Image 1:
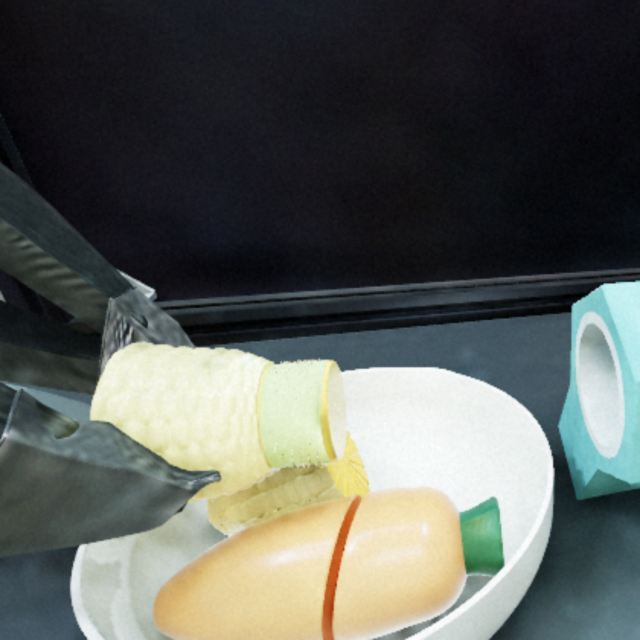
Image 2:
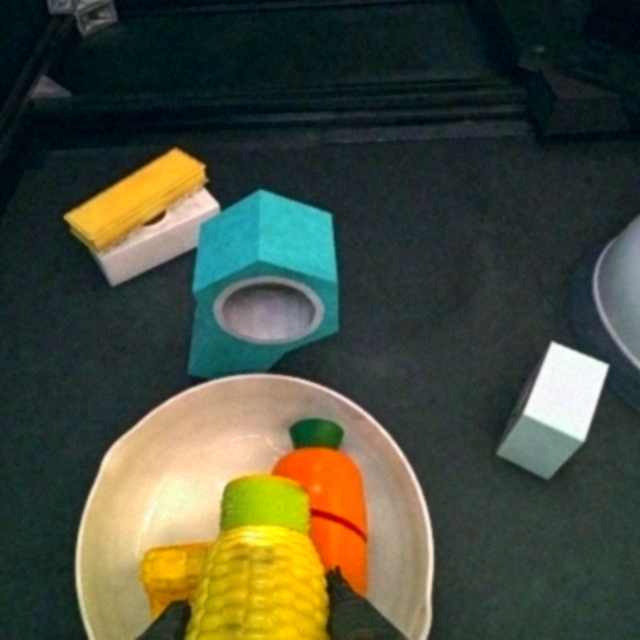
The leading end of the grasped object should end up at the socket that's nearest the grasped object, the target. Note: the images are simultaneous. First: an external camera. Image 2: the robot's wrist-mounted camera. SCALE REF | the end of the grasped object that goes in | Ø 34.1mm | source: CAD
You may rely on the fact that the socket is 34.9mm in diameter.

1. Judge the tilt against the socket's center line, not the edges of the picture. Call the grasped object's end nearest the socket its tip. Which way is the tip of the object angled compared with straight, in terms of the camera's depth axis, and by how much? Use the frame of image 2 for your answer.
Away from the camera, 1.5°
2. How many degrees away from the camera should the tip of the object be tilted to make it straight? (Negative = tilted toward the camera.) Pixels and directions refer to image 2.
-1.5°
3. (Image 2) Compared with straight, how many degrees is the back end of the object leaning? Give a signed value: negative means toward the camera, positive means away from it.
-1.5°
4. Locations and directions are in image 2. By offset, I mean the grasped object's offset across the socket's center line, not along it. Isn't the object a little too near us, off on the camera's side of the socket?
Yes
